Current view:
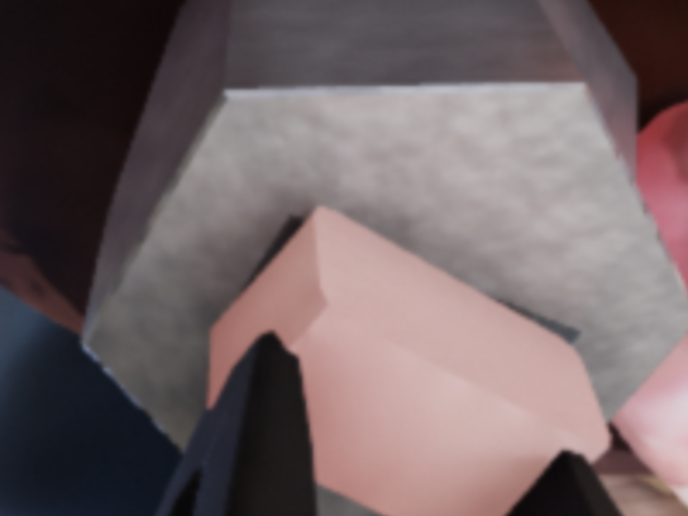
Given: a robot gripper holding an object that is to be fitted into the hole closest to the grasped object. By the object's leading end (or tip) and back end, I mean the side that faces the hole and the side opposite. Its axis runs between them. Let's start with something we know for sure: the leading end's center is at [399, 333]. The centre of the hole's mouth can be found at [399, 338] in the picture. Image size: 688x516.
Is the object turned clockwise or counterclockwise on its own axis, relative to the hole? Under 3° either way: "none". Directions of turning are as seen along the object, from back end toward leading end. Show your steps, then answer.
Across its leading end, its midline runs from [344, 388] to [457, 274]
Matched to the hole, that would run from [354, 392] to [447, 269]
So it's rolled about 8° clockwise
Answer: clockwise
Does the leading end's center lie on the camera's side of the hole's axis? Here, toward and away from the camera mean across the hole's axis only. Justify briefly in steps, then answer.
Leading end at [399, 333], hole at [399, 338]
Gap along the axis ≈ 2.1 mm
Pushed straight in, it lands at [397, 322]
Its miss has a component of 16.5 px towards the camera
Scale that way ≈ 6.5 px/mm
Offset = 16.5 / 6.5 = 2.5 mm
Answer: yes
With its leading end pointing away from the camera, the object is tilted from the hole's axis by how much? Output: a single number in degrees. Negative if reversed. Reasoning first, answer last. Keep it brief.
If it were straight, the object would be seen about 39° from end-on
It's seen about 40° from end-on
Its back end leans 40 - 39 = 1° away from the camera, so its leading end points towards the camera
Answer: -1
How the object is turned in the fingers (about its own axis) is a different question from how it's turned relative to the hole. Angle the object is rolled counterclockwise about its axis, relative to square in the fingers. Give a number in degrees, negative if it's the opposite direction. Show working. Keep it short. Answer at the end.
Across its leading end, its midline runs from [344, 388] to [457, 274]
Square in the fingers, that would run from [357, 393] to [444, 268]
So it's rolled about 10° clockwise
Answer: -10
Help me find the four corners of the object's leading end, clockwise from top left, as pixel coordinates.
[324, 191], [573, 344], [461, 447], [214, 317]
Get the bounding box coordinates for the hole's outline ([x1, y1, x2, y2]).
[209, 204, 582, 447]
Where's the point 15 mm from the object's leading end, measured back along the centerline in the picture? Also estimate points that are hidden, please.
[414, 421]
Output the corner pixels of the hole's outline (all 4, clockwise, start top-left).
[296, 204], [582, 332], [485, 447], [209, 340]
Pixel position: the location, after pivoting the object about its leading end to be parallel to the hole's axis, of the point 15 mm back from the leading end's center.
[414, 420]
